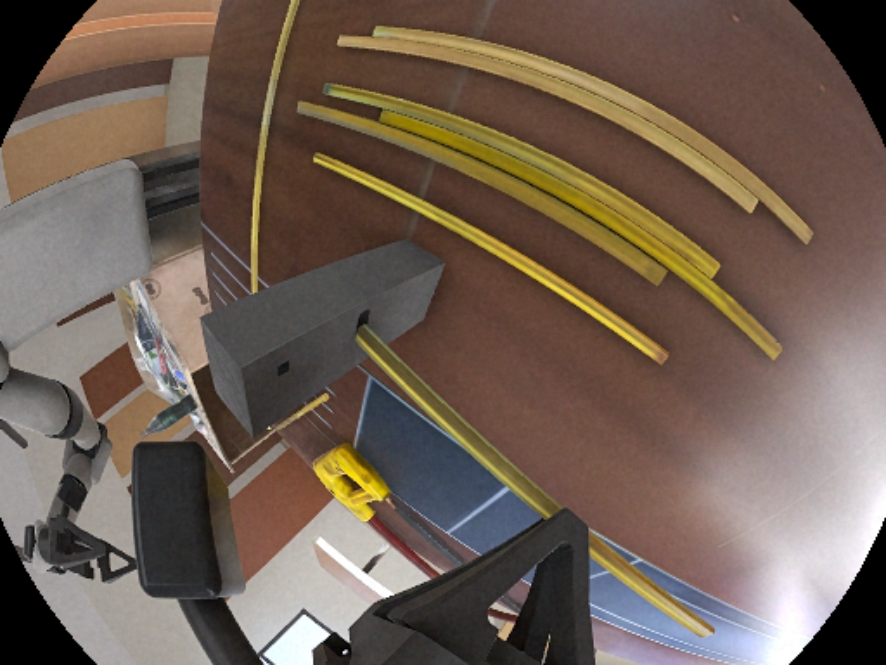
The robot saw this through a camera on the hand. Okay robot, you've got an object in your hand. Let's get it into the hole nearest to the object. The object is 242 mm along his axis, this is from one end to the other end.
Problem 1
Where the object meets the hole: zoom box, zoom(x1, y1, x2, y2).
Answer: zoom(280, 260, 460, 440)
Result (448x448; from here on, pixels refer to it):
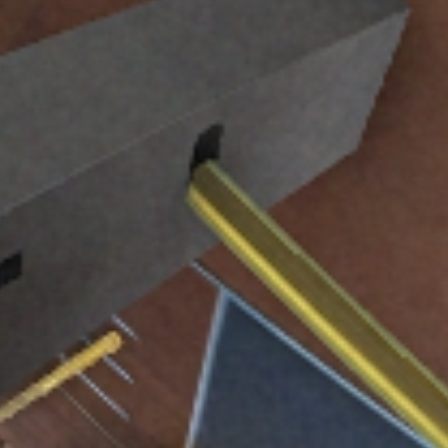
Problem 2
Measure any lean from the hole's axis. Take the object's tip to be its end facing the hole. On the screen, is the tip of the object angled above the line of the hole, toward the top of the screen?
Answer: Yes
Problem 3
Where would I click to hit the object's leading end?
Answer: (199, 182)
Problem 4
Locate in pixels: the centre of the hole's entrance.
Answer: (205, 155)
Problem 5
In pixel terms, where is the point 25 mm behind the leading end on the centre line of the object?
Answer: (294, 278)
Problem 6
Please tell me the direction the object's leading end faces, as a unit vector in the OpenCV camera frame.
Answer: [-0.72, -0.64, 0.27]
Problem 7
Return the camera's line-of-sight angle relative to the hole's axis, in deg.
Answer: 64
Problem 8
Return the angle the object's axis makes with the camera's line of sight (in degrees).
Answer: 64
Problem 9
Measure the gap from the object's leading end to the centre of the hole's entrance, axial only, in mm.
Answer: 1.3
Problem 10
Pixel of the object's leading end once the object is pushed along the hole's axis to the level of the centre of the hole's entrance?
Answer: (194, 178)
